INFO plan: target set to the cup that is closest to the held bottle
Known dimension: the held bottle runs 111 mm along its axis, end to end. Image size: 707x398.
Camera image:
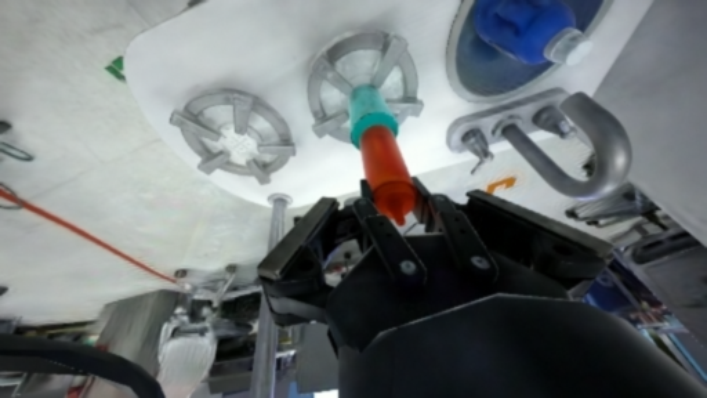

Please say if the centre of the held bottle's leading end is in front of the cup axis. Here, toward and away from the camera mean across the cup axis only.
no
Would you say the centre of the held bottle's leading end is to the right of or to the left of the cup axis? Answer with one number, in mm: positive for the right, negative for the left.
0.0
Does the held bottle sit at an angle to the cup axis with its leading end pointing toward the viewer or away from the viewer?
away
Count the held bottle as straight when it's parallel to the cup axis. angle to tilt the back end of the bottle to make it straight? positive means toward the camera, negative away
-12°
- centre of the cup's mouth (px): (374, 134)
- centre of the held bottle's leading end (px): (376, 141)
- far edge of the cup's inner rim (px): (379, 151)
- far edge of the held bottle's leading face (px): (380, 156)
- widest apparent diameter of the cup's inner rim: 47 px
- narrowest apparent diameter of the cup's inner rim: 38 px
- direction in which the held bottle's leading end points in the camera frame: [-0.05, -0.66, 0.75]
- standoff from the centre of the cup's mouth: 4.0 mm
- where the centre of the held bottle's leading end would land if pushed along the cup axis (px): (376, 138)
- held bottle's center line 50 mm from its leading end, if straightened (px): (387, 177)
